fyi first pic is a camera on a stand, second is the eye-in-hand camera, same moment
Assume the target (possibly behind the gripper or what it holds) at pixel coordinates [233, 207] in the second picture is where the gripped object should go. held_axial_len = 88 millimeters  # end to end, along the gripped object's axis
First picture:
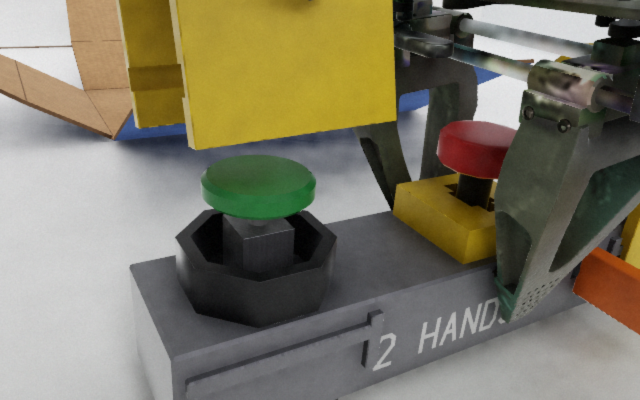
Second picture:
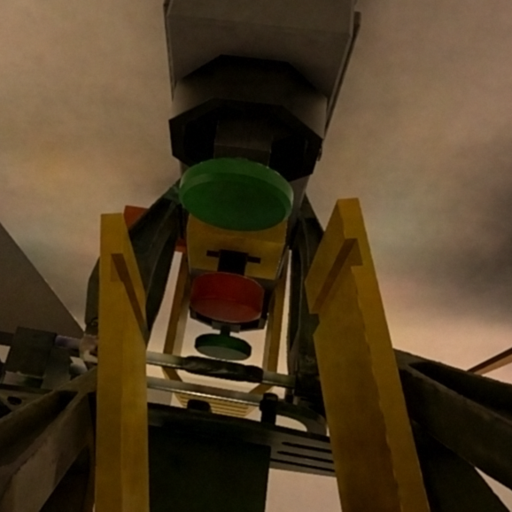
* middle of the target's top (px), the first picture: (259, 173)
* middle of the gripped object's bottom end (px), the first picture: (254, 124)
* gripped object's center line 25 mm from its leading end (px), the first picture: (244, 26)
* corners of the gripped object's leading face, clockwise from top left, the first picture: (135, 127), (289, 108), (397, 120), (195, 150)
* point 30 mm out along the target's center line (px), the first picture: (261, 65)
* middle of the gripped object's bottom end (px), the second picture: (226, 252)
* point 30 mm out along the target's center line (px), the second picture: (217, 309)
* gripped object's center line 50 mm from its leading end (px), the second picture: (246, 452)
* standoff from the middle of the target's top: 14.4 mm
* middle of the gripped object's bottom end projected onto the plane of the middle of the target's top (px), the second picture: (234, 205)
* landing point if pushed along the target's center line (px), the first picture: (253, 174)

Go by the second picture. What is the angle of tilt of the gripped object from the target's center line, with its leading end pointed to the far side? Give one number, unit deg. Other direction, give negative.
+2

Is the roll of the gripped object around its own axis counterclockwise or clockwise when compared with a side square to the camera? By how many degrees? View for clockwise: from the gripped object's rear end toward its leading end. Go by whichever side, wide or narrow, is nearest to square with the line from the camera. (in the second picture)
clockwise, 4°

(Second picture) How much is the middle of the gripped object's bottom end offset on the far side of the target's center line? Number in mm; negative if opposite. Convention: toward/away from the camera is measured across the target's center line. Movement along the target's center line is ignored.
-1.7

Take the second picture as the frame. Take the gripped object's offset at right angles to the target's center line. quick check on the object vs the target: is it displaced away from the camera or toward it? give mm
toward the camera, 1.7 mm

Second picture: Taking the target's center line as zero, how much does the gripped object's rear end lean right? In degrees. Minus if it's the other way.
+13

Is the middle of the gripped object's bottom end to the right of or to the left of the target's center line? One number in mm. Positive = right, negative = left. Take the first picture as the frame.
-1.7

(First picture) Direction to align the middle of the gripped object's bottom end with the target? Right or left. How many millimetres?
right, 1.7 mm
